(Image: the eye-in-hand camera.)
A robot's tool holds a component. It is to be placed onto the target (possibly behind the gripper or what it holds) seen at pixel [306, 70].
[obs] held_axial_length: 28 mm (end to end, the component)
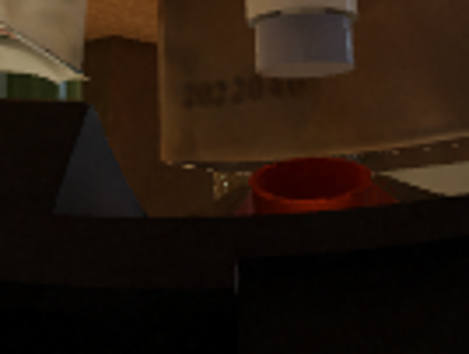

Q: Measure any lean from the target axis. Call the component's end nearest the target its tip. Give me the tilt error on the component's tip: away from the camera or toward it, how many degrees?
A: Toward the camera, 24°
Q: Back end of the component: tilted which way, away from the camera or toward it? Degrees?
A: Away from the camera, 24°
